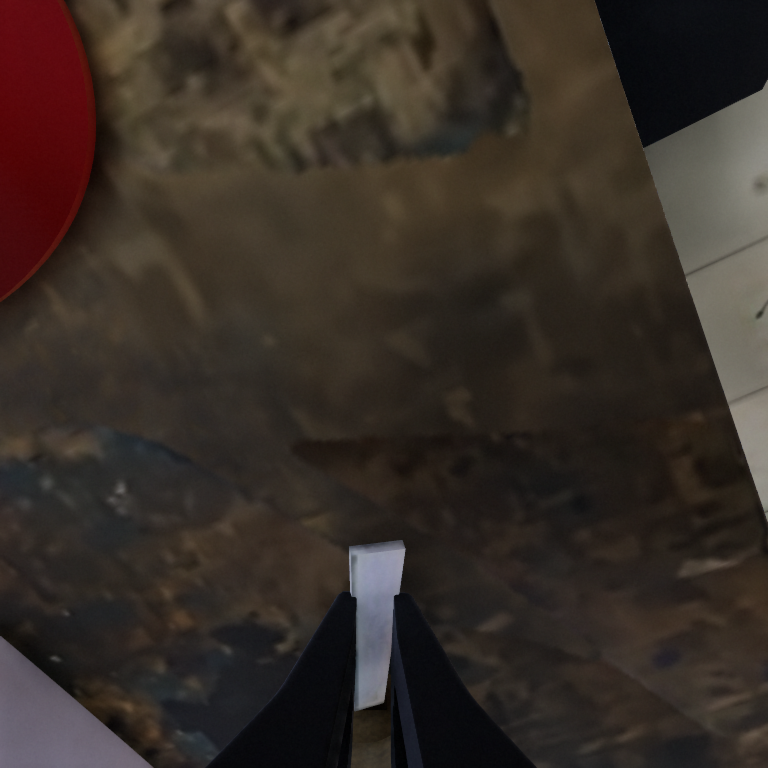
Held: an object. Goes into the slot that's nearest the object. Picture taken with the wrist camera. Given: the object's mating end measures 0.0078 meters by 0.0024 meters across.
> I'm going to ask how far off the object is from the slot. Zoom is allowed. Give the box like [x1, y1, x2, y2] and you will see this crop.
[280, 558, 490, 768]
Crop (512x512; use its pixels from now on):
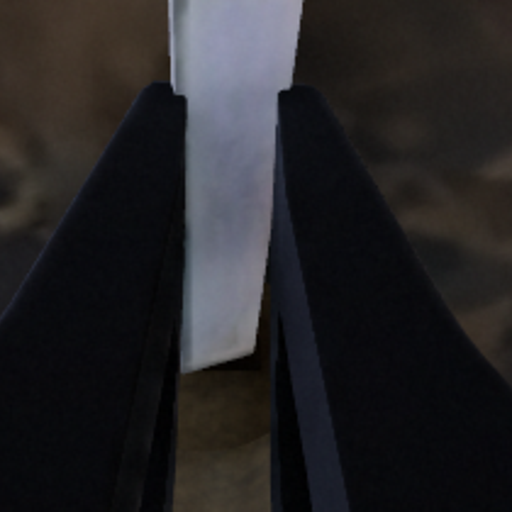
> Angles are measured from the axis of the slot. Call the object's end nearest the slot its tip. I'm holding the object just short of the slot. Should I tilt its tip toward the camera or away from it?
Toward the camera.
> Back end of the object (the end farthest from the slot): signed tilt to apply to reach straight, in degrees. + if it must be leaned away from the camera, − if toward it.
2°
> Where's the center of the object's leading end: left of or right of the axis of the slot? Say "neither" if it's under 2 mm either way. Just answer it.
neither
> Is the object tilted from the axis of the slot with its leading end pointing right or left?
Left
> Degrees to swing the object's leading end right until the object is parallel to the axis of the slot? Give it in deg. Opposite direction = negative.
3
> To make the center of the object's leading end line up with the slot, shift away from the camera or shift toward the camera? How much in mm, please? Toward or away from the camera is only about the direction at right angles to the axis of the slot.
Away, 1.6 mm
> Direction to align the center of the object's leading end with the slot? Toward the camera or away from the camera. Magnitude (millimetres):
Away, 1.6 mm
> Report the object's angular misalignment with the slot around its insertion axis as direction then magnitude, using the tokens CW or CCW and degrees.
CCW 12
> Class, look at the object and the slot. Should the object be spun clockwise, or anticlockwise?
clockwise
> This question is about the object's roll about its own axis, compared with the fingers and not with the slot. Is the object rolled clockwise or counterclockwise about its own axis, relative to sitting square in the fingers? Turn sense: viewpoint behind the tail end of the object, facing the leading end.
Counterclockwise
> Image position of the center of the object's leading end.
[214, 356]
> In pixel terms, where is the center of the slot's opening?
[209, 354]
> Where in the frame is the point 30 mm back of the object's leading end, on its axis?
[230, 59]
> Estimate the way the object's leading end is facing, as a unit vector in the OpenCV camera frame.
[-0.05, 0.92, 0.38]
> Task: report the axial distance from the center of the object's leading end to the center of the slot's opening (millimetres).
1.7 mm
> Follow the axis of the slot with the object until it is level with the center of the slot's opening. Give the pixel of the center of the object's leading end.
[214, 371]
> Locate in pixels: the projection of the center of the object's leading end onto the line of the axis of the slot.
[208, 338]
